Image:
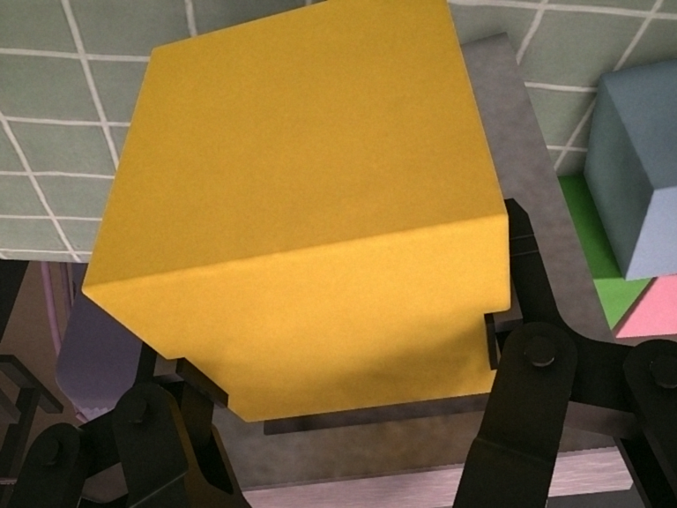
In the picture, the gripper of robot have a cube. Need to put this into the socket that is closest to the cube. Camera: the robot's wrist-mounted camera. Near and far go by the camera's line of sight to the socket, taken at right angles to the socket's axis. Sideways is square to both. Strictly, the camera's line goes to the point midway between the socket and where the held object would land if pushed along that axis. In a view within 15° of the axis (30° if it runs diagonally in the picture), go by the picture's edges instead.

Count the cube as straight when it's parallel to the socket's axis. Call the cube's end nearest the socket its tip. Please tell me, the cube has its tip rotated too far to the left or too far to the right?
Too far to the left.
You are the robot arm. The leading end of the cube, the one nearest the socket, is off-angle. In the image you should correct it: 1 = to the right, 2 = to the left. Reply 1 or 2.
1
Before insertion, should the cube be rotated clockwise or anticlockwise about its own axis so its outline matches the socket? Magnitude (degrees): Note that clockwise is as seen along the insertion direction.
clockwise, 1 deg
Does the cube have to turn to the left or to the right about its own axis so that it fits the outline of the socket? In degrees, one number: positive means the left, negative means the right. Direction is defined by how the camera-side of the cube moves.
1
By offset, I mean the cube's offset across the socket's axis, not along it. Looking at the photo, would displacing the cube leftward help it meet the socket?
Yes
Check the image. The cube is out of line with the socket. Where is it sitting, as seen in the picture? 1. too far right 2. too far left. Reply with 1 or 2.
1
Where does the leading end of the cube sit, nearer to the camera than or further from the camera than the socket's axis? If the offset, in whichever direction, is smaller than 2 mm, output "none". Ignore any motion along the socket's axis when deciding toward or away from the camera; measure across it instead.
nearer
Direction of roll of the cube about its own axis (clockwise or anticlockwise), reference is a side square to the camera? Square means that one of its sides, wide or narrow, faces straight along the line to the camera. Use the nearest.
clockwise
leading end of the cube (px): (363, 292)
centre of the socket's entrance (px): (371, 312)
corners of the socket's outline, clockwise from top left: (272, 245), (463, 203), (506, 407), (263, 439)
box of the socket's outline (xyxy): [263, 203, 506, 439]
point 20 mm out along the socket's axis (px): (353, 281)
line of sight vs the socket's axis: 31 deg
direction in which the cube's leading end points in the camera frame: [0.26, 0.56, 0.79]
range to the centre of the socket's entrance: 18.1 cm
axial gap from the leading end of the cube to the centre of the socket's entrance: 19.0 mm
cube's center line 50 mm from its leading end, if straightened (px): (302, 185)
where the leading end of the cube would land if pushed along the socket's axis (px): (379, 321)
